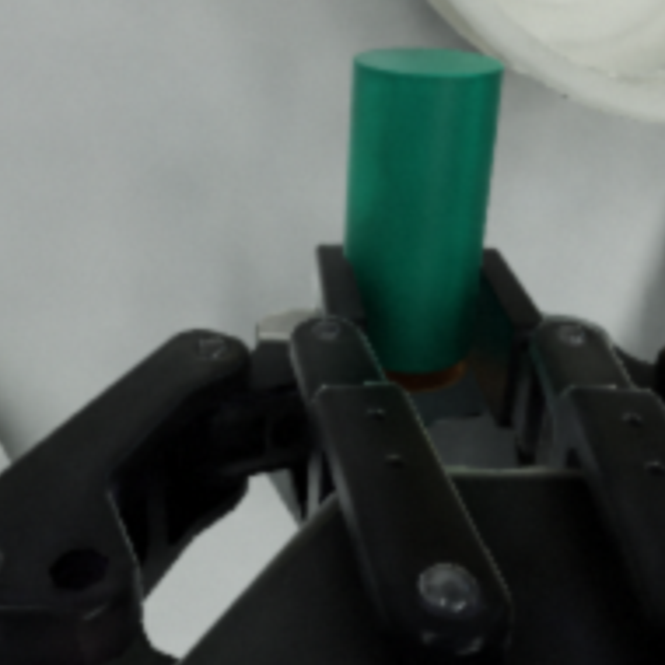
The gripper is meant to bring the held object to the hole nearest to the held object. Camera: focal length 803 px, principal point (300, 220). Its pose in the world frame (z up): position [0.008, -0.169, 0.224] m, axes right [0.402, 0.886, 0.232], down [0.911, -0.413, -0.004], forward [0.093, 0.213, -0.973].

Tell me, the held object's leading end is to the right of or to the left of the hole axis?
right
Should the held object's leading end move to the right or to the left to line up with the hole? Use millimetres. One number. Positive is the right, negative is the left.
-2.0
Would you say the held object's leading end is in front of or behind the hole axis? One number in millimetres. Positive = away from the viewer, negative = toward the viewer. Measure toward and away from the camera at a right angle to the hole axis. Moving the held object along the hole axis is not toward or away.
-0.2
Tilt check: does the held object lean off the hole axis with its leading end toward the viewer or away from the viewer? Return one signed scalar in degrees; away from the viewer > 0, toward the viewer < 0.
6
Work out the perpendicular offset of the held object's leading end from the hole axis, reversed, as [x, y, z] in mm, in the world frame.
[-0.9, -1.6, -0.9]
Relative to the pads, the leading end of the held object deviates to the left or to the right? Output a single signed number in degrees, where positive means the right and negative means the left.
1
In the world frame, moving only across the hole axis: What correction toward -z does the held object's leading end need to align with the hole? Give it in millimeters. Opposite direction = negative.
0.9
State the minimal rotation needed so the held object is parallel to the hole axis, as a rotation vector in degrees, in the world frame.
[-2, -5, -1]
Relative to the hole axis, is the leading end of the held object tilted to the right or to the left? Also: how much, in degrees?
left, 1°
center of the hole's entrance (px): (394, 358)
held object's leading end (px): (404, 338)
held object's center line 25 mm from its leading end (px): (413, 230)
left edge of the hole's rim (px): (327, 353)
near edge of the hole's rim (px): (391, 390)
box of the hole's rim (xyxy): [327, 331, 462, 390]
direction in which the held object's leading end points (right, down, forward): [-0.02, 0.93, 0.37]
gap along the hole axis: 5.1 mm
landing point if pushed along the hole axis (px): (403, 359)
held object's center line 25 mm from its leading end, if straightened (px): (411, 226)
